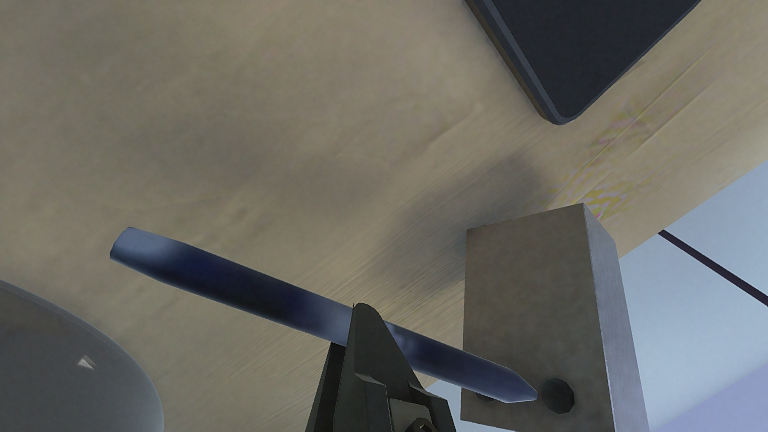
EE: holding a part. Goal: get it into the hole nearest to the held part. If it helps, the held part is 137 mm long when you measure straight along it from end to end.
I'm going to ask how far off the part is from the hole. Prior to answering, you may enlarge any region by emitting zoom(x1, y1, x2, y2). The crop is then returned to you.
zoom(440, 252, 620, 432)
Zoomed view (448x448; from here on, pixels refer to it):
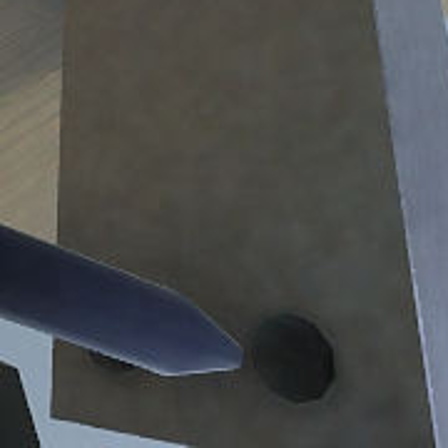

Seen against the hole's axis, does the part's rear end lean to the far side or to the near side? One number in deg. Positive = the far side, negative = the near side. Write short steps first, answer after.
Leading end at (234, 355)
30 mm back along its center line: (70, 295)
If it were straight, that would be at (129, 332)
The difference has a component of 70.3 px to the far side
At about 7.07 px/mm, that's 70.3 / 7.07 = 9.9 mm
Its rear end leans asin(9.9 / 30) = 19° that way, so its leading end points to the near side
So: +19

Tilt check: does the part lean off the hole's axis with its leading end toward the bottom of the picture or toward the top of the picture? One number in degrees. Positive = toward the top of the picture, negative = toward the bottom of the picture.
-5

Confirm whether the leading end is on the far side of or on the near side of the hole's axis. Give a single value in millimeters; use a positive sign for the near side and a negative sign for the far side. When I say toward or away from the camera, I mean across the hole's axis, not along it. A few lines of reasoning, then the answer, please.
Leading end at (234, 355), hole at (291, 357)
Gap along the axis ≈ 16.7 mm
Pushed straight in, it lands at (280, 366)
Its miss has a component of 11.5 px to the far side
Scale that way ≈ 6.89 px/mm
Offset = 11.5 / 6.89 = 1.7 mm
So: -1.7
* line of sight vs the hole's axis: 20 degrees
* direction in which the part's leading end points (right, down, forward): [0.86, 0.42, 0.28]
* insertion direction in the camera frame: [0.69, 0.41, 0.59]
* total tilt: 20 degrees
